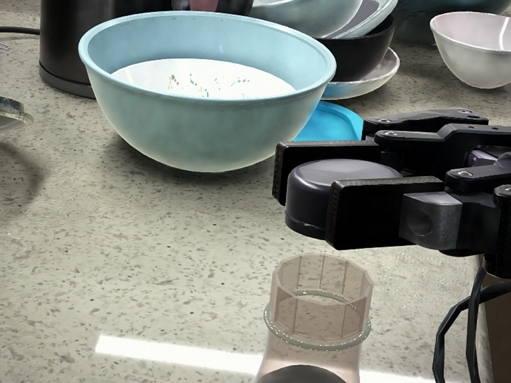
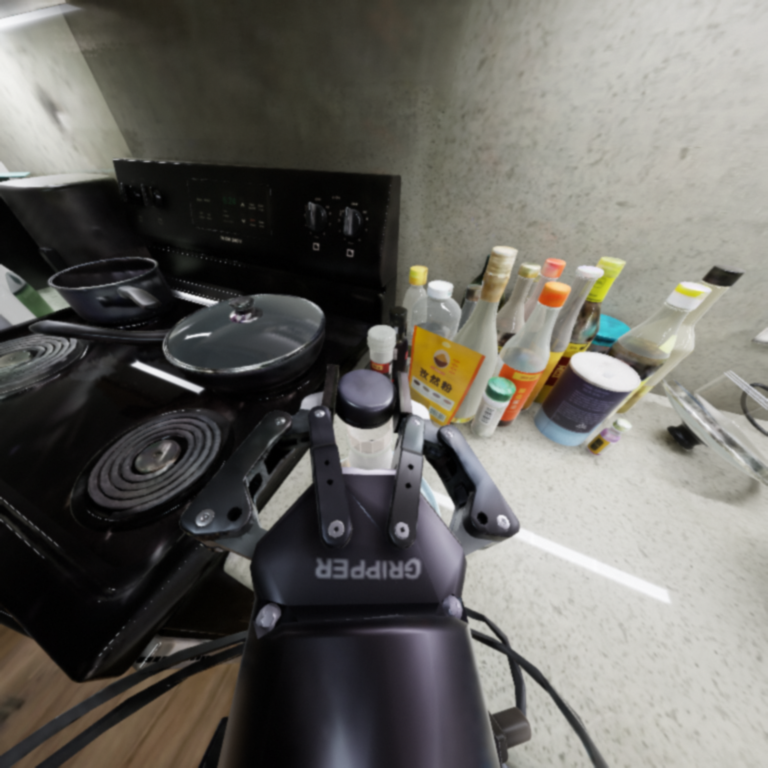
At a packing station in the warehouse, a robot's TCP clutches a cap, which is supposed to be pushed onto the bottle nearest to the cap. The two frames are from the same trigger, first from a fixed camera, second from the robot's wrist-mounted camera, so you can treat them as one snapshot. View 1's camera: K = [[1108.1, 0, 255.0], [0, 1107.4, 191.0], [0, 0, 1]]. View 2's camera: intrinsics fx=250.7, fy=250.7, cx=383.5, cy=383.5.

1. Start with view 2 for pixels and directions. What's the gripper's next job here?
Swing the cap's upper end 9 degrees left, pivoting on its lower end. Move the cap 4 mm right and 3 mm away from the camera. Then push it straight on.
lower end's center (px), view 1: (344, 222)
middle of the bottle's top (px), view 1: (323, 278)
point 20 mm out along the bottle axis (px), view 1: (329, 228)
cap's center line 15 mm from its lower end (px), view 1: (346, 180)
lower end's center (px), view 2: (364, 405)
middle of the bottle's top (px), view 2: (369, 423)
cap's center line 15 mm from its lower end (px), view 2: (367, 390)
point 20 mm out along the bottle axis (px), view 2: (369, 405)
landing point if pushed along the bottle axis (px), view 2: (365, 426)
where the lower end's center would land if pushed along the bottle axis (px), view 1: (336, 282)
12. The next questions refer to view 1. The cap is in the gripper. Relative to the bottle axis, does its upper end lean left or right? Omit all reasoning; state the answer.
left
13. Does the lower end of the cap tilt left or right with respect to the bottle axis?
right
